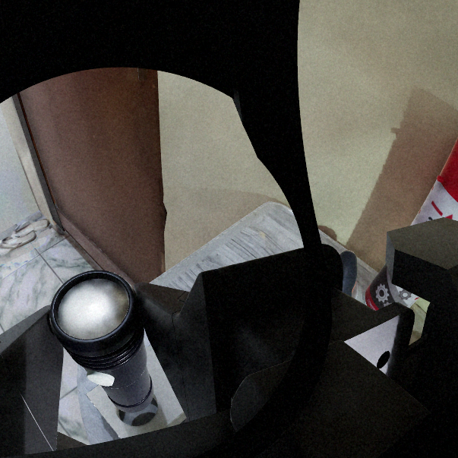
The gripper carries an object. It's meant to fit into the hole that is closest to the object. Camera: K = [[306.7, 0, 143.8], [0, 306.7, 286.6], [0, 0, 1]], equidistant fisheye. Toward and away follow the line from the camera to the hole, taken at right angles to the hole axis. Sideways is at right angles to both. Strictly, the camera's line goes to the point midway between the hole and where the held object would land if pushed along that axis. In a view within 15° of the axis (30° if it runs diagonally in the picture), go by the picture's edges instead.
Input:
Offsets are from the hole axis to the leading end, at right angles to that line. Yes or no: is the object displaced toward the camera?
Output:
No
